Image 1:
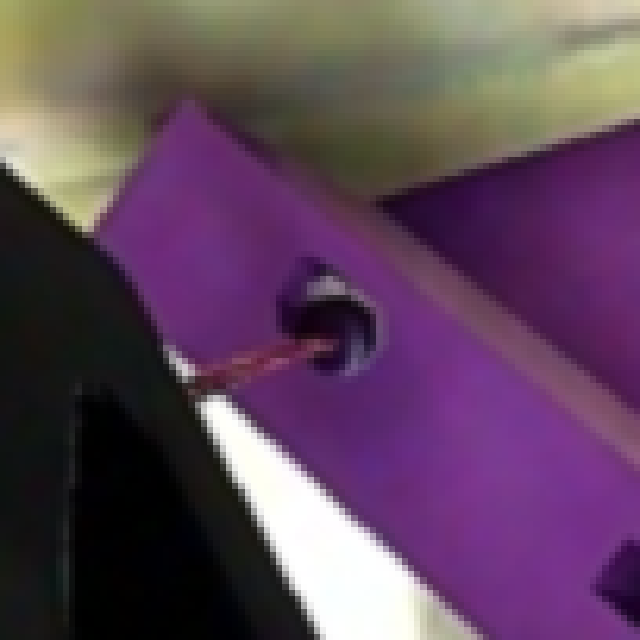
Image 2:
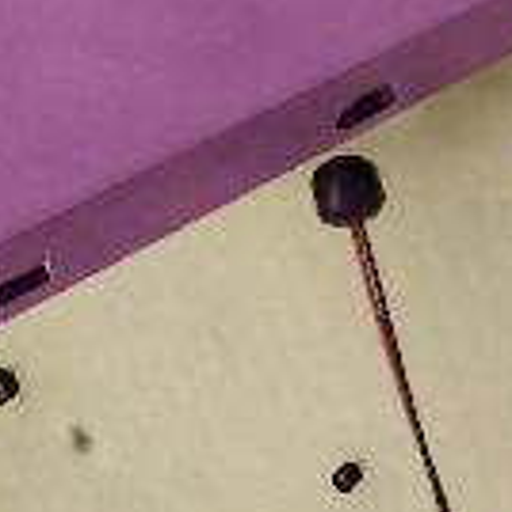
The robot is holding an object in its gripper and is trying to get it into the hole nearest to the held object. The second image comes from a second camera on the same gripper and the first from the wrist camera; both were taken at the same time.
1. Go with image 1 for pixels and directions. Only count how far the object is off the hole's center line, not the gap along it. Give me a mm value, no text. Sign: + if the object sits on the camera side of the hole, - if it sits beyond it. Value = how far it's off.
5.6
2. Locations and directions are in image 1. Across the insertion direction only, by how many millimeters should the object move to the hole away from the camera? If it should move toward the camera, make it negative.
+5.6 mm
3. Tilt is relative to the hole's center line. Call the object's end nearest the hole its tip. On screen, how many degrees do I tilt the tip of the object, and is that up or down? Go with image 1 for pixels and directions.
9°, down
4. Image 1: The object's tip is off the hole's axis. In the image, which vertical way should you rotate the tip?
Down
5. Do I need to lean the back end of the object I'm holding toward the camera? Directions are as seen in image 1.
No.
